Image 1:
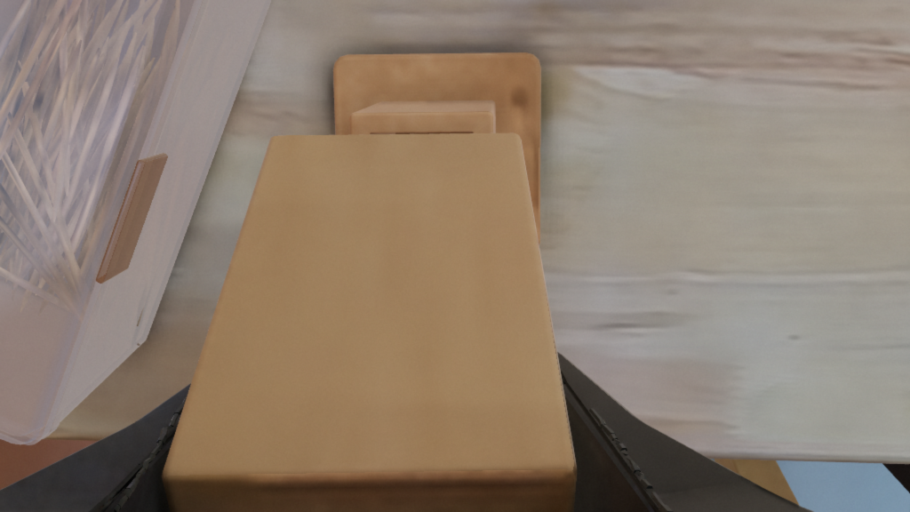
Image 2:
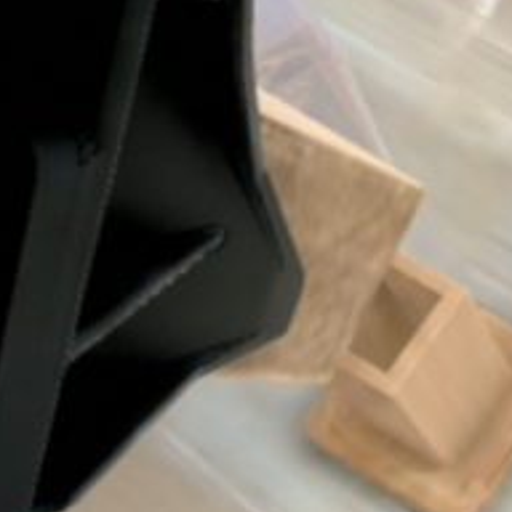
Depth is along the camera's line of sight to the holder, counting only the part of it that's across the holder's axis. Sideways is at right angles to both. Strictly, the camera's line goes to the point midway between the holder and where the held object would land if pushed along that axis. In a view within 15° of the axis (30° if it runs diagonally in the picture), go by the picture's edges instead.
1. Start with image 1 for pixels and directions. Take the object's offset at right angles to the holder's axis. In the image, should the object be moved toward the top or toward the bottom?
Top
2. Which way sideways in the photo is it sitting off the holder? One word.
left
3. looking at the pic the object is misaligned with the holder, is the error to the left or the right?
to the left
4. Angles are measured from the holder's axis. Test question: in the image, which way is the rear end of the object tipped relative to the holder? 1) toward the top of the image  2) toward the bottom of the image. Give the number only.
2
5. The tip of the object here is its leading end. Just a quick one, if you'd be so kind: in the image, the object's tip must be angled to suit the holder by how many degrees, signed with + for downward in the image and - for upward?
+21°
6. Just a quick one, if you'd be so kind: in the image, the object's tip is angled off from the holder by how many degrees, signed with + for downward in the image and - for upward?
-21°
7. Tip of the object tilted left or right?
Left
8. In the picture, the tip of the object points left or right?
left
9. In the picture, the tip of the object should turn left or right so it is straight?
right
